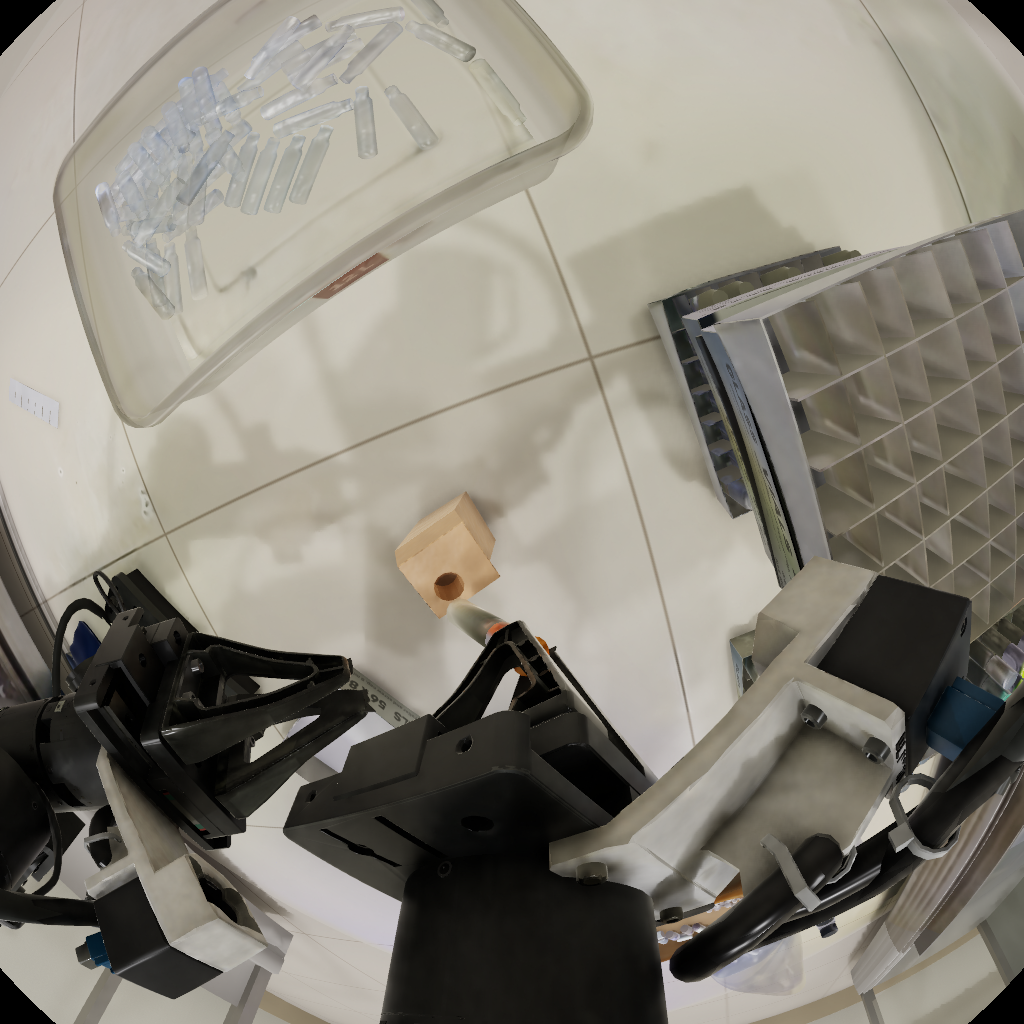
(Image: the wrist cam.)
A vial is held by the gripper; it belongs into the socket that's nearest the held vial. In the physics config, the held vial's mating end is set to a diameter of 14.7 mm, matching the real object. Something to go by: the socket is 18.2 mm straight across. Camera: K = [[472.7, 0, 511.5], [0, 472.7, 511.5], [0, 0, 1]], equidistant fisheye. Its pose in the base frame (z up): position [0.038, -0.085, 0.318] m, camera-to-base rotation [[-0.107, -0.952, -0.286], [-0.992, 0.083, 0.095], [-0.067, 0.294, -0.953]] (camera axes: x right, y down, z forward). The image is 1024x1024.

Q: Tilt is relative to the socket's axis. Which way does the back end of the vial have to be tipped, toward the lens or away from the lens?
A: Away from the lens

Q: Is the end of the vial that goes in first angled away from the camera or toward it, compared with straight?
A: away

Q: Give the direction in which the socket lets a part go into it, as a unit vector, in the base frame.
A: [0.00, 0.35, -0.94]

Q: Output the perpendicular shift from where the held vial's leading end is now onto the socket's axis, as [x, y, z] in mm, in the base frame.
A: [0.4, -0.3, -0.1]

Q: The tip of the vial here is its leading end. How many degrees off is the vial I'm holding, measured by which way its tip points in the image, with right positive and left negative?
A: -13°

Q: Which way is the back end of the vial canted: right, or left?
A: It's canted right.

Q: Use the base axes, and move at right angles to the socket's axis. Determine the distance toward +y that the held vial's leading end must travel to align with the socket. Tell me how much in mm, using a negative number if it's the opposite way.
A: -0.3
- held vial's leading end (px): [459, 611]
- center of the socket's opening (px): [449, 586]
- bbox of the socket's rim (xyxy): [433, 572, 464, 600]
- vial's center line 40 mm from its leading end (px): [488, 630]
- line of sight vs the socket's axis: 25°
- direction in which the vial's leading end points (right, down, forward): [-0.43, -0.02, 0.90]
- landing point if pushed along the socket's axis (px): [448, 587]
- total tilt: 15°
